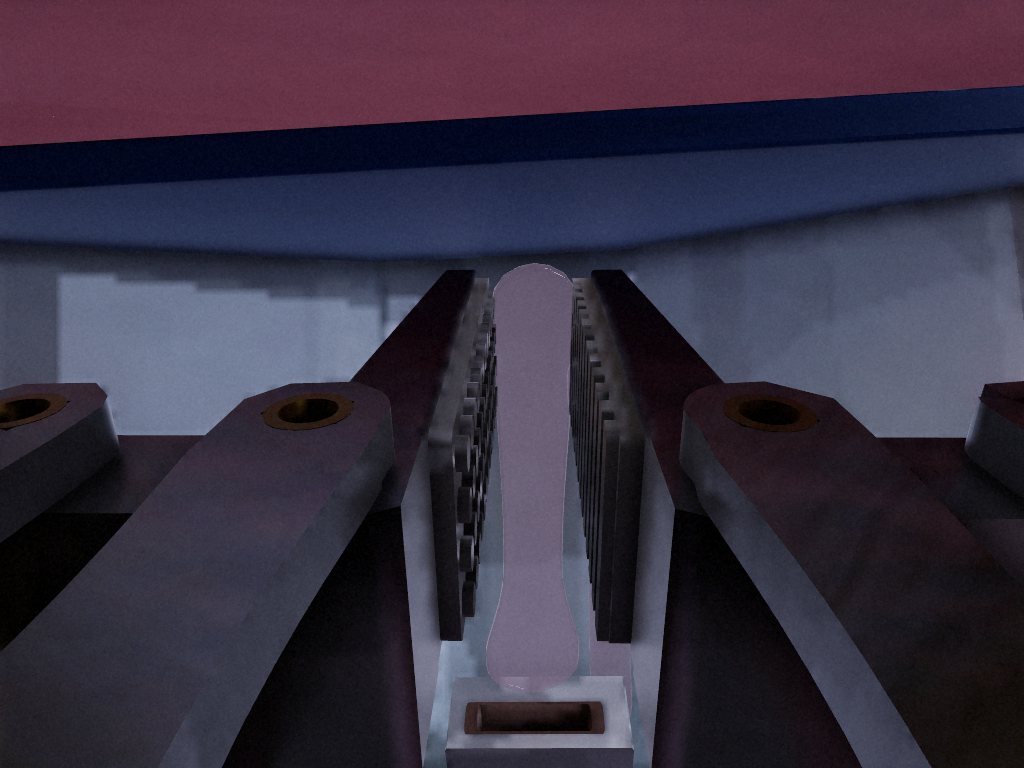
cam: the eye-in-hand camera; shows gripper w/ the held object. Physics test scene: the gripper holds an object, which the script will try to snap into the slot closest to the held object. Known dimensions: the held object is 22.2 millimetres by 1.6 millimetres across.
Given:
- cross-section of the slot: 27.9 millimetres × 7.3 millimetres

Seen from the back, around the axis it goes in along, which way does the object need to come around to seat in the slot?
Clockwise

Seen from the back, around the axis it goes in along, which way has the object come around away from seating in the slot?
Counterclockwise

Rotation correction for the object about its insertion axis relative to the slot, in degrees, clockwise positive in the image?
+4.3

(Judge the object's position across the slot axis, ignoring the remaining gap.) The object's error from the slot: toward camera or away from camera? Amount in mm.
Away from camera, 7.5 mm.

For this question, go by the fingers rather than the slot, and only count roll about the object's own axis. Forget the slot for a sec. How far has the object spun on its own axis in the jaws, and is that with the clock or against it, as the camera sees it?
4.4 degrees against the clock

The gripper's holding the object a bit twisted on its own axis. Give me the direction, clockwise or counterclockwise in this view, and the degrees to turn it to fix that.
Clockwise, 4.4°

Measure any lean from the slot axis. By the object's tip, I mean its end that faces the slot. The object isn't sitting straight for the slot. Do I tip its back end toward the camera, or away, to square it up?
Away
